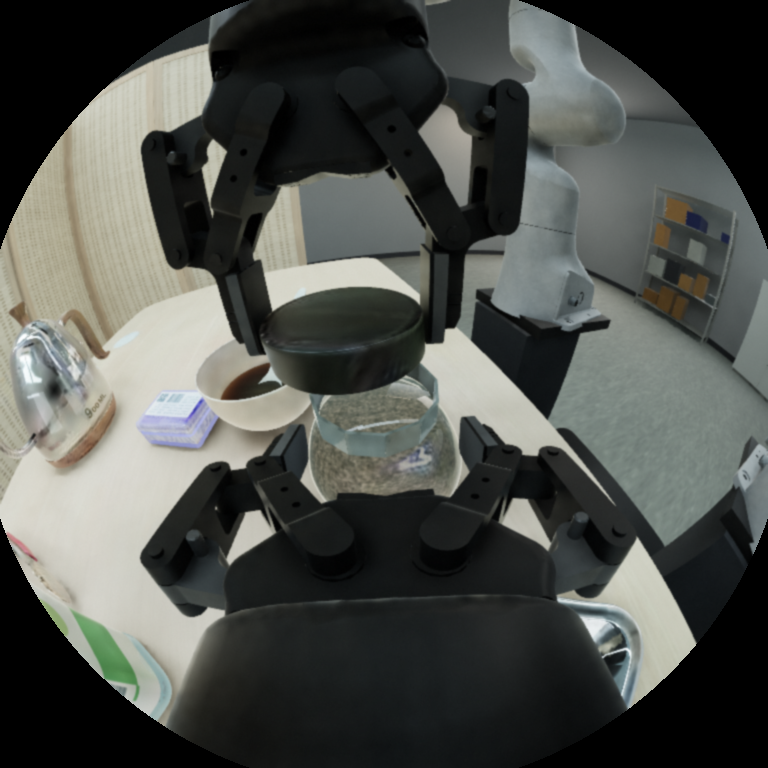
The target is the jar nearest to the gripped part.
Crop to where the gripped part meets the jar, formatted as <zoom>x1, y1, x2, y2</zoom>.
<zoom>220, 190, 540, 510</zoom>
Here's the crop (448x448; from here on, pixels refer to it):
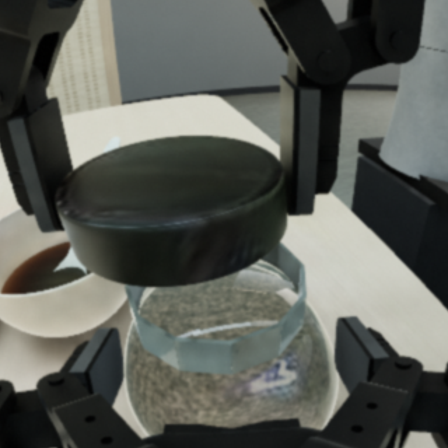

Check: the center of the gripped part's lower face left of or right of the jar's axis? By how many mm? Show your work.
Lower end at (178, 219), jar at (215, 276)
Gap along the axis ≈ 20.8 mm
Pushed straight on, it lands at (184, 272)
Its miss has a component of 30.5 px left
Scale that way ≈ 2.97 px/mm
Offset = 30.5 / 2.97 = 10.3 mm
Answer: left, 10.3 mm

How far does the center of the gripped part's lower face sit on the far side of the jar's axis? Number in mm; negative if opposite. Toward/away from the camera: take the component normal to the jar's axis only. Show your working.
Lower end at (178, 219), jar at (215, 276)
Gap along the axis ≈ 20.8 mm
Pushed straight on, it lands at (184, 272)
Its miss has a component of 6.5 px away from the camera
Scale that way ≈ 1.79 px/mm
Offset = 6.5 / 1.79 = 3.6 mm
Answer: +3.6

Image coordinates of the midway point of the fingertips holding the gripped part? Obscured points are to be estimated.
(174, 207)

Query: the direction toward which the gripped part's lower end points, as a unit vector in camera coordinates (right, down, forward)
[0.04, 0.80, 0.60]

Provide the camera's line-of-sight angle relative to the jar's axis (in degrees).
52°
